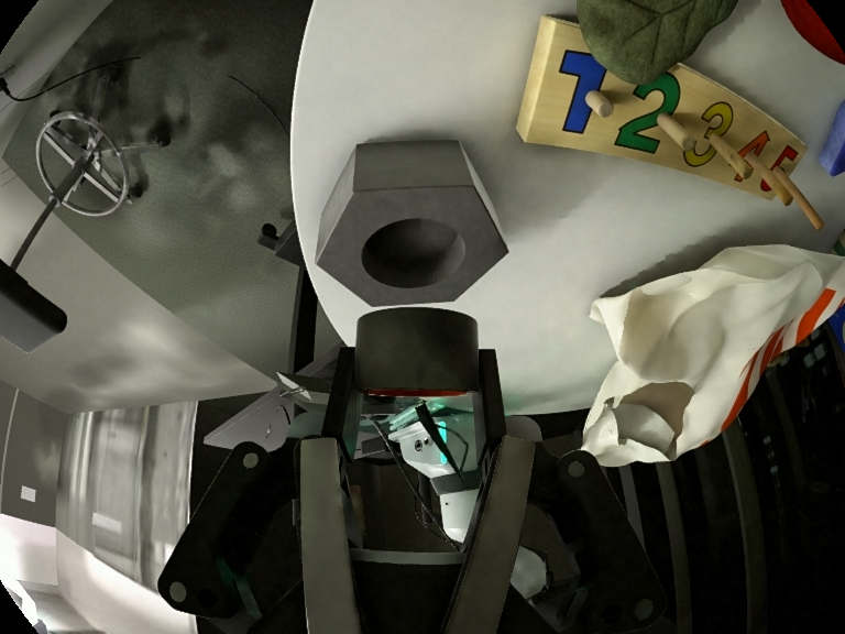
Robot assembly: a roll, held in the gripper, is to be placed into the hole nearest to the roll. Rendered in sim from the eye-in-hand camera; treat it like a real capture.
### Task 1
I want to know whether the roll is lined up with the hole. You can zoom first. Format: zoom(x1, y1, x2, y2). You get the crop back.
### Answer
zoom(250, 180, 530, 460)
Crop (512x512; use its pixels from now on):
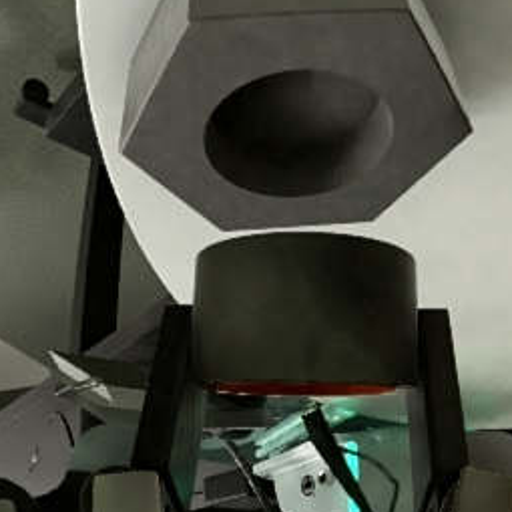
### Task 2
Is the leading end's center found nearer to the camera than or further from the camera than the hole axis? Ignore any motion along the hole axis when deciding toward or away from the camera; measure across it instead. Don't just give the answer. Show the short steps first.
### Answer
Leading end at [305, 264], hole at [298, 140]
Gap along the axis ≈ 35.9 mm
Pushed straight in, it lands at [292, 134]
Its miss has a component of 6.0 px nearer to the camera
Scale that way ≈ 2.74 px/mm
Offset = 6.0 / 2.74 = 2.2 mm
Answer: nearer
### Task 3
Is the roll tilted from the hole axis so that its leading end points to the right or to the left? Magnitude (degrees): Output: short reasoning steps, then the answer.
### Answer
Leading end at [305, 264]
20 mm back along its center line: [304, 360]
If it were straight, that would be at [314, 353]
The difference has a component of 11.9 px to the left
At about 5.07 px/mm, that's 11.9 / 5.07 = 2.3 mm
Its rear end leans asin(2.3 / 20) = 7° that way, so its leading end points to the right
Answer: right, 7°
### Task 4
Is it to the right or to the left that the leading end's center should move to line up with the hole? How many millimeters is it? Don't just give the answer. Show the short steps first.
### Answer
Leading end at [305, 264], hole at [298, 140]
Gap along the axis ≈ 35.9 mm
Pushed straight in, it lands at [292, 134]
Its miss has a component of 5.6 px to the left
Scale that way ≈ 4.13 px/mm
Offset = 5.6 / 4.13 = 1.4 mm
Answer: right, 1.4 mm
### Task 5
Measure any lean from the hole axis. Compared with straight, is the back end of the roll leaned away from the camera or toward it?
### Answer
Away from the camera
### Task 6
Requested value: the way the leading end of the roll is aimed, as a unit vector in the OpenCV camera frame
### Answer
[0.01, -0.96, 0.29]
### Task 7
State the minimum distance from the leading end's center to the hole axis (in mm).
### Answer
2.6 mm
